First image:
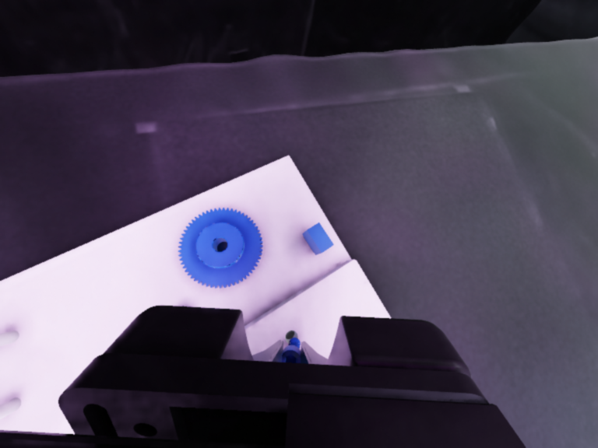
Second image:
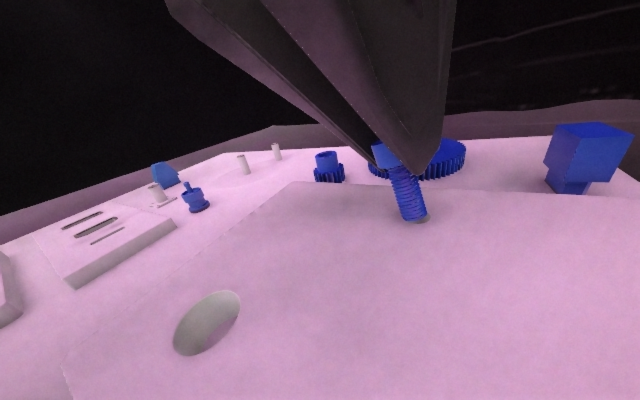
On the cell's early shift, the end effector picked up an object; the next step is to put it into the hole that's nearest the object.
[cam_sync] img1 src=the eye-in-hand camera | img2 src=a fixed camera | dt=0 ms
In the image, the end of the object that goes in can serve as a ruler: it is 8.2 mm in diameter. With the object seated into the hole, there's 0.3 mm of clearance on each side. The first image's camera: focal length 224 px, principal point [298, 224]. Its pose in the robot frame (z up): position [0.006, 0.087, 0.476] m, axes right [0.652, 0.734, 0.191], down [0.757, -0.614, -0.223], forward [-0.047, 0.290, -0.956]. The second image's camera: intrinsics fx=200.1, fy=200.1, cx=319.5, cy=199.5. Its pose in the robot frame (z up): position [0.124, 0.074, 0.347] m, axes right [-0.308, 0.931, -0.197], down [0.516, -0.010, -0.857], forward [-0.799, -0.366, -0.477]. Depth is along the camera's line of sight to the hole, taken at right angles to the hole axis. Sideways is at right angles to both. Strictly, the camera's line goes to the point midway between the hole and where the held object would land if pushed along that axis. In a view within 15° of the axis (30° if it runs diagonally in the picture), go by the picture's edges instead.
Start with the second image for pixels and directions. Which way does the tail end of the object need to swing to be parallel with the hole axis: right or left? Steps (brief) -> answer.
Leading end at [414, 215]
20 mm back along its center line: [397, 161]
If it were straight, that would be at [416, 160]
The difference has a component of 18.8 px left
At about 3.53 px/mm, that's 18.8 / 3.53 = 5.3 mm
Its tail end leans asin(5.3 / 20) = 15° that way, so its leading end points right
Answer: right
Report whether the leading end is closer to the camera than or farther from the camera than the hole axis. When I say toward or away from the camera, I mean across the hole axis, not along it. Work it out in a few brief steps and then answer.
The second image: leading end at [414, 215], hole at [416, 215]
The first image: leading end at [294, 343], hole at [291, 337]
Let g be the gap along the axis, d the offset away from the second image's camera, and s the offset to the right in the second image
s ≈ -0.6 mm
In the second image it looks 0.2 mm out along the axis: 0.82 g + 0.57 d = 0.2
In the first image it looks 4.4 mm out along the axis: 0.28 g - 0.96 d - 0.05 s = 4.4
Solving: g = 2.8 mm, d = -3.7 mm
Answer: closer
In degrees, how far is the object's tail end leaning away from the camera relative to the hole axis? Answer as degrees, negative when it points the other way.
5
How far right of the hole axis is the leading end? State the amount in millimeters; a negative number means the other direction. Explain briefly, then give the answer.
Leading end at [414, 215], hole at [416, 215]
Gap along the axis ≈ 2.9 mm
Pushed straight in, it lands at [414, 221]
Its miss has a component of 1.8 px left
Scale that way ≈ 3.08 px/mm
Offset = 1.8 / 3.08 = 0.6 mm
Answer: -0.6
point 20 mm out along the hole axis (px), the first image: [296, 345]
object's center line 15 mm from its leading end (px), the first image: [292, 352]
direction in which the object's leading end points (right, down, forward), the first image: [0.08, 0.14, 0.99]
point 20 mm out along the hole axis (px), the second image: [418, 164]
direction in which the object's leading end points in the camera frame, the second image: [0.40, 0.88, 0.28]
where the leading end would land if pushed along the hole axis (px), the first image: [294, 342]
